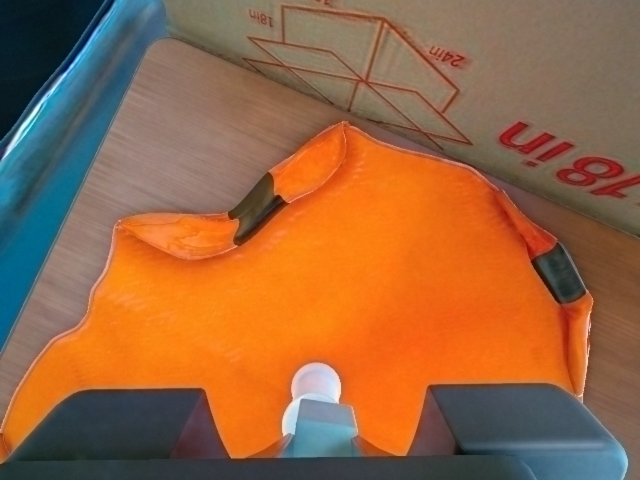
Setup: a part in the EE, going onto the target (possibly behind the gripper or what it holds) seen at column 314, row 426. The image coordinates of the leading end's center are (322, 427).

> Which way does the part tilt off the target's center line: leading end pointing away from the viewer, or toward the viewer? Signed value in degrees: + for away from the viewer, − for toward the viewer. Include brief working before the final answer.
If it were straight, the part would be seen about 25° from end-on
It's seen about 24° from end-on
Its rear end leans 25 - 24 = 1° toward the viewer, so its leading end points away from the viewer
=> 1

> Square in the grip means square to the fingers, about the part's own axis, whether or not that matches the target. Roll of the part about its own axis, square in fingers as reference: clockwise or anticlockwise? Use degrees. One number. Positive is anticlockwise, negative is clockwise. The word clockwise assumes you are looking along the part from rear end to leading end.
-9

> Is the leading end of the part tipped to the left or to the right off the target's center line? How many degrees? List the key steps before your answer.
Leading end at (322, 427)
20 mm back along its center line: (323, 451)
If it were straight, that would be at (323, 452)
The difference has a component of 0.0 px to the left
At about 2.56 px/mm, that's 0.0 / 2.56 = 0.0 mm
Its rear end leans asin(0.0 / 20) = 0° that way
=> 0°

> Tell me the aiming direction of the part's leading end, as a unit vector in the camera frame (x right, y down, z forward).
[0.00, 0.09, 1.00]

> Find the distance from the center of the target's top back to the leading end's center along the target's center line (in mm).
0.5 mm

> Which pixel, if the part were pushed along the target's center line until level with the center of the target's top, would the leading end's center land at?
(322, 427)
